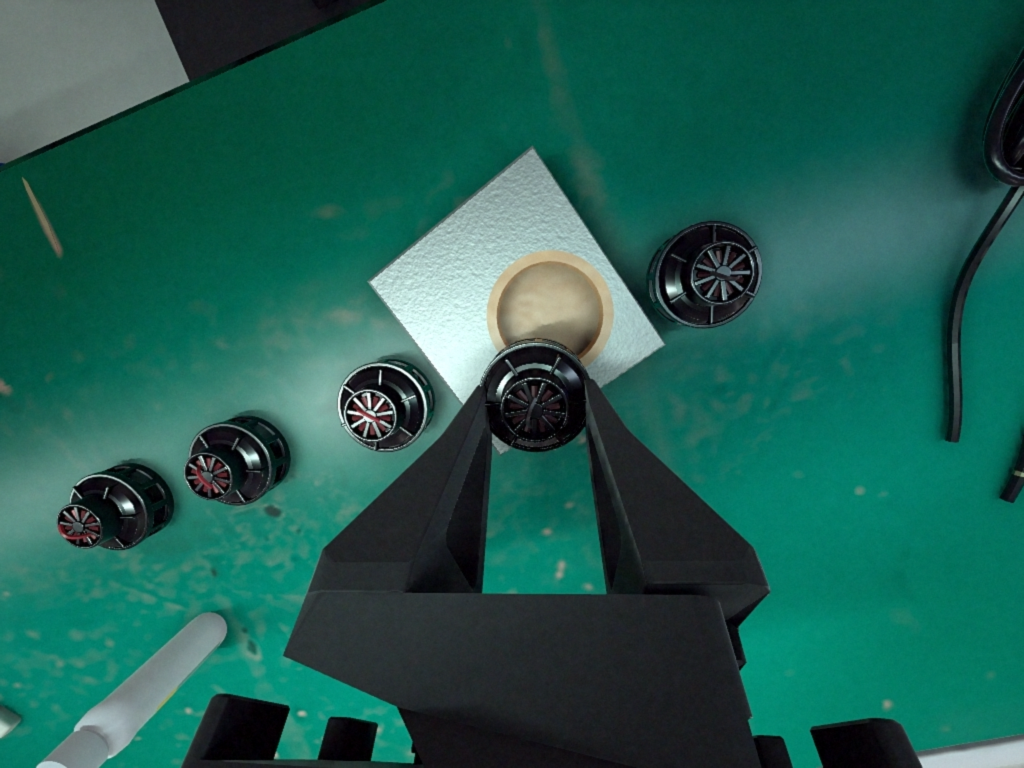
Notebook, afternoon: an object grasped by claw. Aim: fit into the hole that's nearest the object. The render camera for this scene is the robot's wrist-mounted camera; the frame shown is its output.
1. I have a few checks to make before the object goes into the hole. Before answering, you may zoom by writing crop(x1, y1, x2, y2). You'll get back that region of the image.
crop(250, 160, 700, 610)
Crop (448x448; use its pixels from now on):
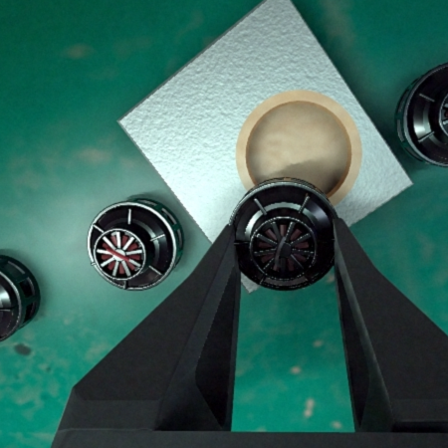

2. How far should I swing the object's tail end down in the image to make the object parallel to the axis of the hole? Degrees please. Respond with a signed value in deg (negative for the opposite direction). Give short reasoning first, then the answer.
Leading end at [284, 227]
30 mm back along its center line: [283, 253]
If it were straight, that would be at [283, 247]
The difference has a component of 6.5 px down in the image
At about 3.23 px/mm, that's 6.5 / 3.23 = 2.0 mm
Its tail end leans asin(2.0 / 30) = 4° that way, so its leading end points up in the image
=> -4

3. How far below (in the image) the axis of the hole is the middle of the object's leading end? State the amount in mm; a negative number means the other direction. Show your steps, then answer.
Leading end at [284, 227], hole at [298, 155]
Gap along the axis ≈ 3.8 mm
Pushed straight in, it lands at [284, 225]
Its miss has a component of 69.7 px down in the image
Scale that way ≈ 2.65 px/mm
Offset = 69.7 / 2.65 = 26.3 mm
=> 26.3

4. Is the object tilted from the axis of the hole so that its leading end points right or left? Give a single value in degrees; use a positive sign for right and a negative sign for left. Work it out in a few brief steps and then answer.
Leading end at [284, 227]
30 mm back along its center line: [283, 253]
If it were straight, that would be at [283, 247]
The difference has a component of 0.5 px left
At about 3.34 px/mm, that's 0.5 / 3.34 = 0.1 mm
Its tail end leans asin(0.1 / 30) = 0° that way
=> 0

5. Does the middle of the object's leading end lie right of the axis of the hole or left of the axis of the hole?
Left

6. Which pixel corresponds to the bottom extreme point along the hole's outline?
[297, 208]

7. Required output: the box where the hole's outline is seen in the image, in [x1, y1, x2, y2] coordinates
[245, 100, 351, 208]

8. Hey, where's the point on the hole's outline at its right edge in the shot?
[351, 155]

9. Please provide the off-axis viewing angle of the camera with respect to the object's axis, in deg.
15°

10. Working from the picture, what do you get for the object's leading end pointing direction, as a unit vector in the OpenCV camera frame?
[0.07, -0.25, 0.96]

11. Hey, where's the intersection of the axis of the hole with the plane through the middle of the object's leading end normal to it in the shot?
[298, 156]
